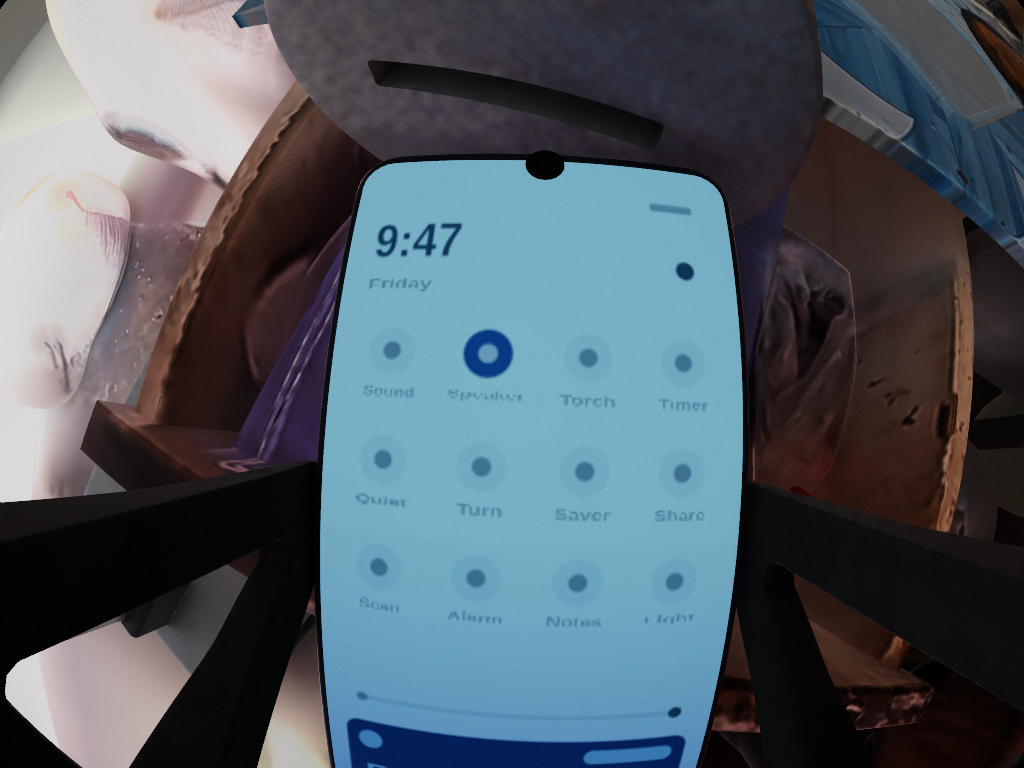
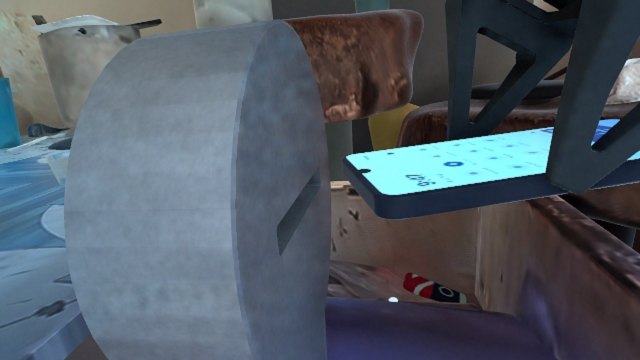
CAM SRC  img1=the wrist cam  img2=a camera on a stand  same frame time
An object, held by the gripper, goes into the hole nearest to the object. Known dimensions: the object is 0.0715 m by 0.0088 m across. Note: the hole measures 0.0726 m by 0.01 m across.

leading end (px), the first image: [544, 164]
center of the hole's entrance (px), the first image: [505, 93]
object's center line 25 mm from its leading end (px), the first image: [541, 278]
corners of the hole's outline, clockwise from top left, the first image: [365, 59], [667, 125], [656, 152], [376, 85]
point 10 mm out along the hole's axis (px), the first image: [488, 122]
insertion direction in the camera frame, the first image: [0.36, -0.93, 0.12]
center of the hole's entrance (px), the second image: [303, 201]
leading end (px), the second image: [355, 182]
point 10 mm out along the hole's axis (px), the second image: [328, 201]
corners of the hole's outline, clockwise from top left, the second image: [319, 166], [320, 185], [279, 257], [275, 227]
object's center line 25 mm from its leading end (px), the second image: [412, 174]
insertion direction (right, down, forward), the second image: [-0.98, 0.03, 0.19]
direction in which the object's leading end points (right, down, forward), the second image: [-0.98, 0.14, -0.11]
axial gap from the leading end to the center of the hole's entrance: 18.9 mm
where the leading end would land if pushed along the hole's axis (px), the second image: [311, 183]
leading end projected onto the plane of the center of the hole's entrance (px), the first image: [573, 102]
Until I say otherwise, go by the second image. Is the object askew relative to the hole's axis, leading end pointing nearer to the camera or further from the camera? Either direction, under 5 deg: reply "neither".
nearer
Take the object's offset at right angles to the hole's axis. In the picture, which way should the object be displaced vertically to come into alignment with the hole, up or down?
Down
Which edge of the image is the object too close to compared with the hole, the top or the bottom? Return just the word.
top
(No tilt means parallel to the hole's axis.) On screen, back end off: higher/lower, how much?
Higher, 7°
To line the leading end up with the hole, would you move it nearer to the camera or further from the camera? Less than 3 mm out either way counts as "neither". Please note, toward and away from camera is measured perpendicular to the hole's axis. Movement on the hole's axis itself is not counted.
nearer
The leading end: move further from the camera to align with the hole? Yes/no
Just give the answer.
no
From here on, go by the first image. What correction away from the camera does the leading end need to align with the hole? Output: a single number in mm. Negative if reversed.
7.2
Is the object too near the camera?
Yes
